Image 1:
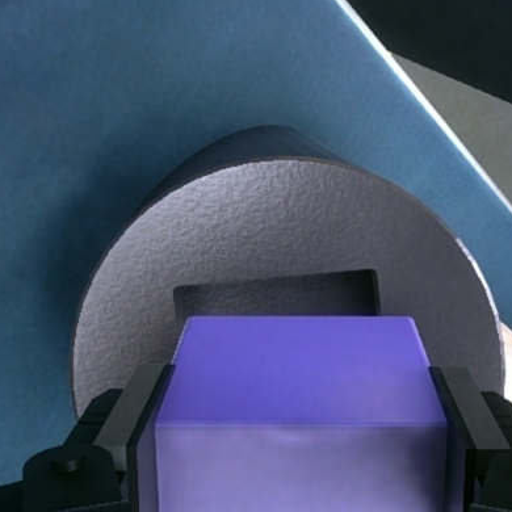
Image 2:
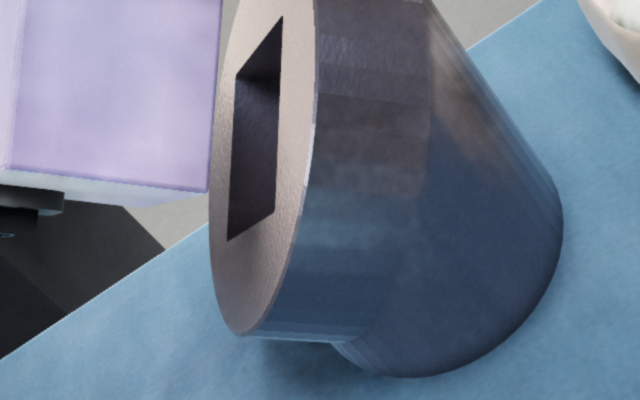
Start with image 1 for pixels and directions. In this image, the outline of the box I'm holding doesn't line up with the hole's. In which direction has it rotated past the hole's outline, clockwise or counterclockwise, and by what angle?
Clockwise, 5.2°.
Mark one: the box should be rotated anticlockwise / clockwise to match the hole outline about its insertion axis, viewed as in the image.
anticlockwise
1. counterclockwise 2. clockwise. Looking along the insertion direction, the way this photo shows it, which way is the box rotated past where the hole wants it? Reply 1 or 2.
2
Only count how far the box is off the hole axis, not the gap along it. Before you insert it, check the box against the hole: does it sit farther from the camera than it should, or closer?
Farther
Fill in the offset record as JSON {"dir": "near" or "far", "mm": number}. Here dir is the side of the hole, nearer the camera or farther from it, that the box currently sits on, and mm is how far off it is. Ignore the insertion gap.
{"dir": "far", "mm": 3.3}
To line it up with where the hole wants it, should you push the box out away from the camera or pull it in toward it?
Pull in
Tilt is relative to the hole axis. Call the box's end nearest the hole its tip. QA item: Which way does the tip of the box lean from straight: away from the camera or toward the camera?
The tip leans 9.5° toward the camera.
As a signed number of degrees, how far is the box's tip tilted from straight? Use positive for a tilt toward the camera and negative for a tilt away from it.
+9.5°
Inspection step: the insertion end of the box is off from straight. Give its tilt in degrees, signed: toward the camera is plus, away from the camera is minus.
9.5°
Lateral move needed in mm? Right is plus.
-4.5 mm
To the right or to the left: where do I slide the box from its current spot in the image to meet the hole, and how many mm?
To the left, 4.5 mm
